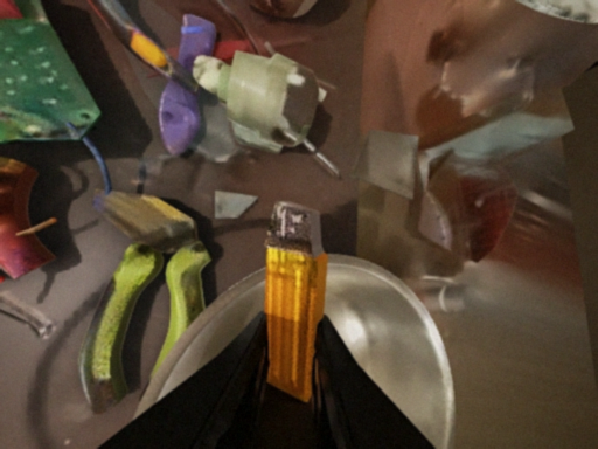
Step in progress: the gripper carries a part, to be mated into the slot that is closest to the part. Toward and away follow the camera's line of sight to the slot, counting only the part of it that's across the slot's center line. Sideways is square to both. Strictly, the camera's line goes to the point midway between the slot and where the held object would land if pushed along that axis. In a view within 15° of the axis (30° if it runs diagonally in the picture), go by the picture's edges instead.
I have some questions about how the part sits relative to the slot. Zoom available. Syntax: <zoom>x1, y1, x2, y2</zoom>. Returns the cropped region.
<zoom>200, 189, 460, 449</zoom>
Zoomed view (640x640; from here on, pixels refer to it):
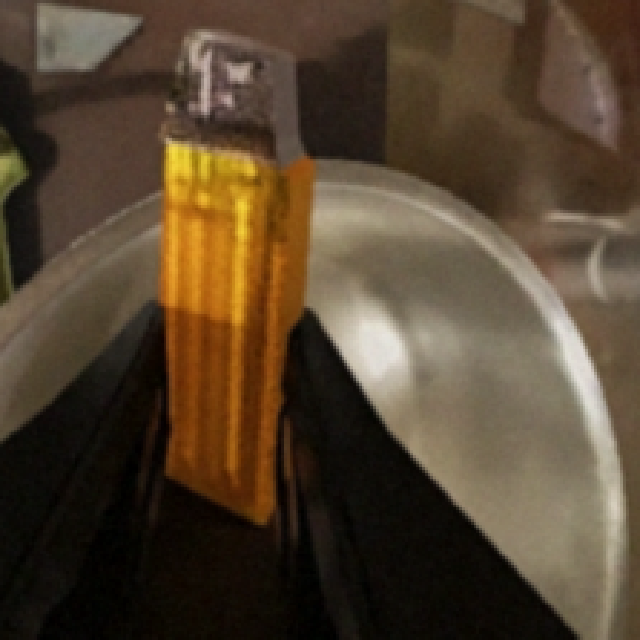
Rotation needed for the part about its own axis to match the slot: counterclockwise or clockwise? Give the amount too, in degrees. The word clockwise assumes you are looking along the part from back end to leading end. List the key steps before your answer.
Across its leading end, its midline runs from (169, 448) to (273, 506)
Matched to the slot, that would run from (158, 478) to (277, 473)
So it's rolled about 34° clockwise
=> Counterclockwise, 34°
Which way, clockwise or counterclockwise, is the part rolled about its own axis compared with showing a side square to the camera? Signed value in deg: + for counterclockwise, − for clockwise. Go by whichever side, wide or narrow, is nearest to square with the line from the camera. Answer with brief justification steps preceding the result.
Across its leading end, its midline runs from (169, 448) to (273, 506)
Square to the camera, that would run from (159, 469) to (278, 482)
So it's rolled about 25° clockwise
=> -25
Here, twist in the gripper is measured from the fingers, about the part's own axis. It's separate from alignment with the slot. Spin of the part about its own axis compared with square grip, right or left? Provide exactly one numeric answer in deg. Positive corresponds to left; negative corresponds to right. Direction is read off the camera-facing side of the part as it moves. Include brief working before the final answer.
Across its leading end, its midline runs from (169, 448) to (273, 506)
Square in the fingers, that would run from (159, 470) to (277, 481)
So it's rolled about 26° left
=> 26
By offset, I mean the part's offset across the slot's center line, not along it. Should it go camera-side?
No.
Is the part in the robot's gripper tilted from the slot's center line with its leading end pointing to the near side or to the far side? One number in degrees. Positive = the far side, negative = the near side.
-1
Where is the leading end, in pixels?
(218, 475)
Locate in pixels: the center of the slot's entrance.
(230, 488)
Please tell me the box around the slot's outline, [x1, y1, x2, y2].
[160, 444, 302, 536]
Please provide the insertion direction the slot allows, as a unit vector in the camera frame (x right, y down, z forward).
[-0.31, 0.92, 0.25]
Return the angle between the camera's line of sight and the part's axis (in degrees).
43°
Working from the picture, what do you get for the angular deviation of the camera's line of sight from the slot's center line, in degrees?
39°
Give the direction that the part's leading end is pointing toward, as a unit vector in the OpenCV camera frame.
[-0.09, 0.98, 0.16]
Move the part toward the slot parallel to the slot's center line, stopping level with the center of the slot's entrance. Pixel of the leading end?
(214, 487)
